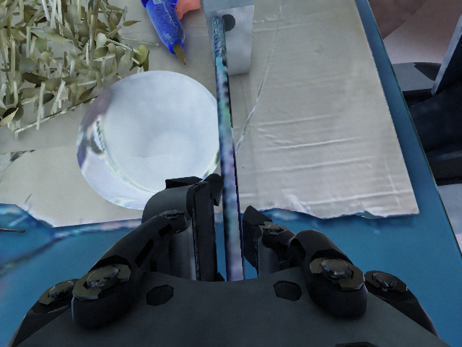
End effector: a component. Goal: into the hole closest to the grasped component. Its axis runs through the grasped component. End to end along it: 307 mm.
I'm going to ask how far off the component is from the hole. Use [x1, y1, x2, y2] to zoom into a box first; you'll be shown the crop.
[170, 0, 270, 100]
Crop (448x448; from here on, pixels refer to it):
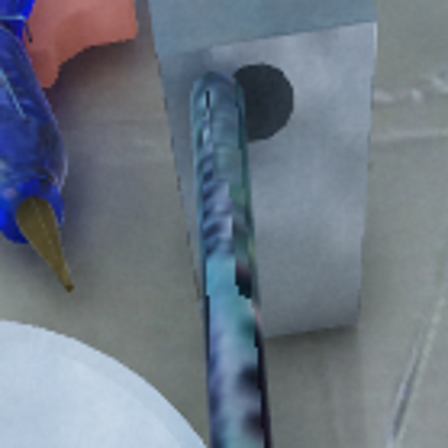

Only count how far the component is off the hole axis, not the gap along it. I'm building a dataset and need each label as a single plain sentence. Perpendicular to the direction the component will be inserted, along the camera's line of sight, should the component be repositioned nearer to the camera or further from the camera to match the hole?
It should be repositioned further from the camera.

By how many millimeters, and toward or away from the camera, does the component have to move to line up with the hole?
3 mm away from the camera.

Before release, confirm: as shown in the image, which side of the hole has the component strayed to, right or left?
Left

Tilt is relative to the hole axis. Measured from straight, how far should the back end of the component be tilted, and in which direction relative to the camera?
2.7°, away from the camera

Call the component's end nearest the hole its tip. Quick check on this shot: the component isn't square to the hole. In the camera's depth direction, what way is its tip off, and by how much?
Away from the camera, 2.7°

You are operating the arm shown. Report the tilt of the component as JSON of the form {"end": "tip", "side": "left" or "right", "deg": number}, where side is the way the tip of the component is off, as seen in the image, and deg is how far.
{"end": "tip", "side": "right", "deg": 3.5}

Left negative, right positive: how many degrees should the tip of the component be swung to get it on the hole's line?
-3.5°

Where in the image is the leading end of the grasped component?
(217, 99)

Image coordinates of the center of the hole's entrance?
(255, 104)

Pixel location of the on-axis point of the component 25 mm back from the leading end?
(224, 201)

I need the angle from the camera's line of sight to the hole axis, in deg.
38.7

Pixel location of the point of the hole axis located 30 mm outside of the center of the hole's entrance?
(277, 230)

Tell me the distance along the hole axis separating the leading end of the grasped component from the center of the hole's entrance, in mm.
1

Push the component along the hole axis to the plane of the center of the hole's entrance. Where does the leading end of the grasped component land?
(216, 96)
